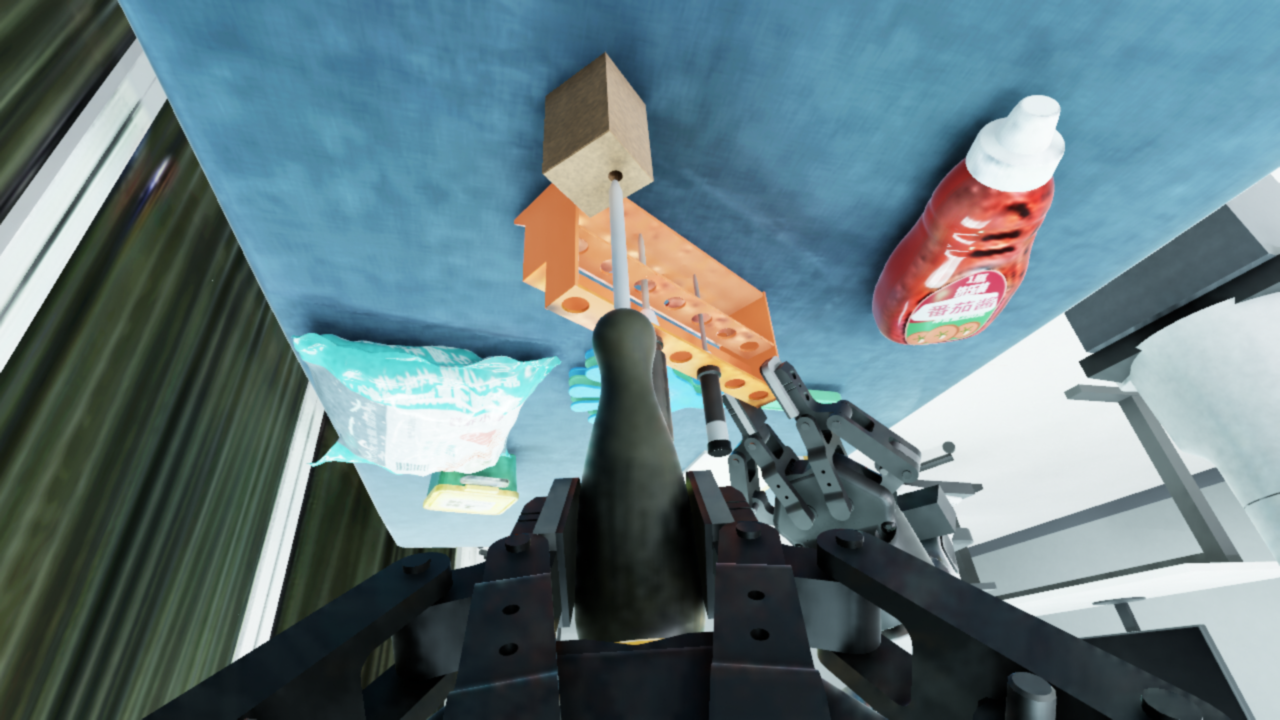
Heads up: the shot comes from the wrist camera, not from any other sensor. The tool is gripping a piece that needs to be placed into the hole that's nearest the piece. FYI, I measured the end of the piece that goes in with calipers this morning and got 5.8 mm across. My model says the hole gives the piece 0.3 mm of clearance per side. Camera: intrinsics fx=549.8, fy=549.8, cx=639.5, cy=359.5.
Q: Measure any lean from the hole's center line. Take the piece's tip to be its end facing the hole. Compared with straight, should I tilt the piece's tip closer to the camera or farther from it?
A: Closer to the camera.
